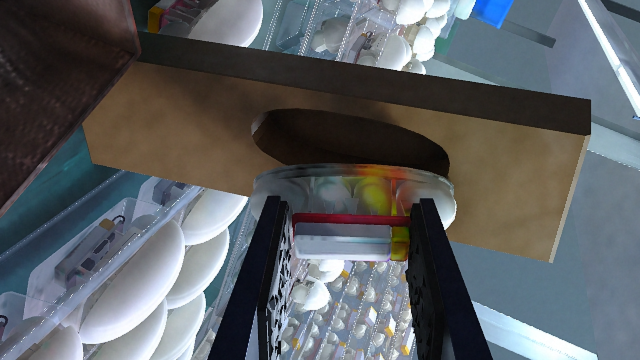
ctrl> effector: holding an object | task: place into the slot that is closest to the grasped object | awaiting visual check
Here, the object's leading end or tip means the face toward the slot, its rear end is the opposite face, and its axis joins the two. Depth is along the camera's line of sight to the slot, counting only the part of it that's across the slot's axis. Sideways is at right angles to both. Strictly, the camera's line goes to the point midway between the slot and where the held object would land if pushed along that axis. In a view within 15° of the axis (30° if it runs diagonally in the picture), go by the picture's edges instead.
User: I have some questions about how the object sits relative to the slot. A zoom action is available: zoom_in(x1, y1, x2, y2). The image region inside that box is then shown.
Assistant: zoom_in(130, 0, 490, 360)
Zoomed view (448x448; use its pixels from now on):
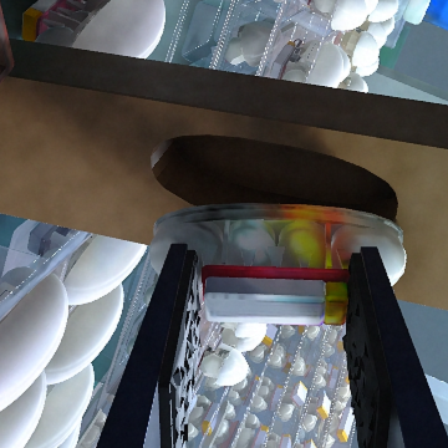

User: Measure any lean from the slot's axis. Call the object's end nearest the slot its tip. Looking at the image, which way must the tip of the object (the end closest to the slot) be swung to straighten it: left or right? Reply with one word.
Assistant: right

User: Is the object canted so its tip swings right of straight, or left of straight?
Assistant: Left

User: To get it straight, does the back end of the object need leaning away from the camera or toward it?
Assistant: Toward the camera

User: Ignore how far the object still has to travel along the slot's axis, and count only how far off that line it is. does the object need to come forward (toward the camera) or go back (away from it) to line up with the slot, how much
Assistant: forward, 5.9 mm

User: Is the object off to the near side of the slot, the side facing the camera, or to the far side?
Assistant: far

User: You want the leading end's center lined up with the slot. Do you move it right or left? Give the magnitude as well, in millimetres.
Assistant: left, 7.2 mm

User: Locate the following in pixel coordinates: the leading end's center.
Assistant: (277, 235)

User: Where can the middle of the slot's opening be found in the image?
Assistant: (269, 185)

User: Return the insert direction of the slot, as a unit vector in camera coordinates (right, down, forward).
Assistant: [0.32, -0.57, 0.76]

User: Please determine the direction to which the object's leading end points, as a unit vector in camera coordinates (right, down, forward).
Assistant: [0.06, -0.72, 0.69]

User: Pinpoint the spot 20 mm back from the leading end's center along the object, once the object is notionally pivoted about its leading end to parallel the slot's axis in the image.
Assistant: (251, 287)

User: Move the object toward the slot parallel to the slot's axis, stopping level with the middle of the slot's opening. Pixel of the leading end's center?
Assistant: (286, 215)
